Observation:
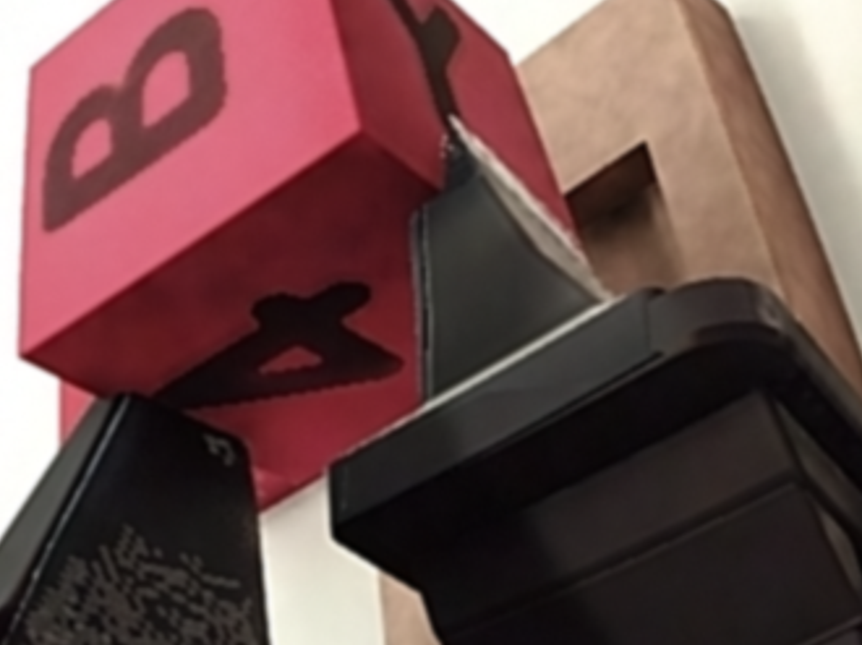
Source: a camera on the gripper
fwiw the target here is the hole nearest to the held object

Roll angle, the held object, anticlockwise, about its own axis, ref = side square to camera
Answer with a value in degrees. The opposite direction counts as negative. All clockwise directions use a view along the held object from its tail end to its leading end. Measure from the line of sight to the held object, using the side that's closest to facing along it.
-32.6
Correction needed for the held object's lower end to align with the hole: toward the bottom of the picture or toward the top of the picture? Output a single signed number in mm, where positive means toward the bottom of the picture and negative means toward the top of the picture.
4.6
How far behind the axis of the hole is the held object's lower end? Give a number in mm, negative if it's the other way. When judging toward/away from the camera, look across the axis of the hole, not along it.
-0.1
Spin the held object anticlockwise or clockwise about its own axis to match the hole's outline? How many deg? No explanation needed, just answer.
clockwise, 5.7 deg
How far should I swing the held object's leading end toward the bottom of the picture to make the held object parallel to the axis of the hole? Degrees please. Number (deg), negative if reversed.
-6.2
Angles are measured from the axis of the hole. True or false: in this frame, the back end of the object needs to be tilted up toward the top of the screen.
False
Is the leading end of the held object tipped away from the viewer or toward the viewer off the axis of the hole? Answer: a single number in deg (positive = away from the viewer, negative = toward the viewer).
5.3
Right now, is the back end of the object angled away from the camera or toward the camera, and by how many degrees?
Toward the camera, 5.3 degrees
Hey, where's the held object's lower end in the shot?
(409, 263)
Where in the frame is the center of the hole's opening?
(548, 358)
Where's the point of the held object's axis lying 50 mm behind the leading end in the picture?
(158, 91)
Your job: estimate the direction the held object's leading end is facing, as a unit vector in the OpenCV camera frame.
[0.64, 0.52, 0.57]
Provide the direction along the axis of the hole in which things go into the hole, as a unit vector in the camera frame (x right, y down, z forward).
[0.74, 0.44, 0.51]
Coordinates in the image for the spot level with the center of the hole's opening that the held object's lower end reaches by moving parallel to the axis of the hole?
(561, 333)
